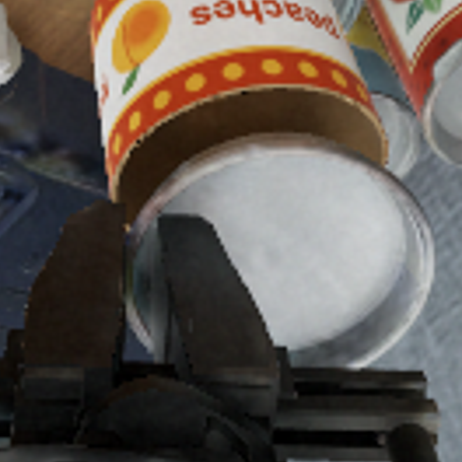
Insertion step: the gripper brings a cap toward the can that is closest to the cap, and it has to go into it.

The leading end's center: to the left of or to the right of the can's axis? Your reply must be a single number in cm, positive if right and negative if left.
0.06
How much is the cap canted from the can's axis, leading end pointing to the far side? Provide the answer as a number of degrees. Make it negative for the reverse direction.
16
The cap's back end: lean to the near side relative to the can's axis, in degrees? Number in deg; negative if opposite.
16
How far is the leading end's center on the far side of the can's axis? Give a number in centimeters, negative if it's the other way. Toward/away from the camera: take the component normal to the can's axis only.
0.06
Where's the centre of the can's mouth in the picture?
(251, 178)
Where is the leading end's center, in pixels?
(272, 246)
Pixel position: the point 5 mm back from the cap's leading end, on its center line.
(275, 262)
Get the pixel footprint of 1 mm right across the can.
4.3
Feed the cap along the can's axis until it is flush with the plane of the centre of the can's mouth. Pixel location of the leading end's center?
(254, 178)
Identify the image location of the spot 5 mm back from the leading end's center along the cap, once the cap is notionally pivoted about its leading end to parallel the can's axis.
(277, 266)
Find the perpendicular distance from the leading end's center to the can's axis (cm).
0.09 cm
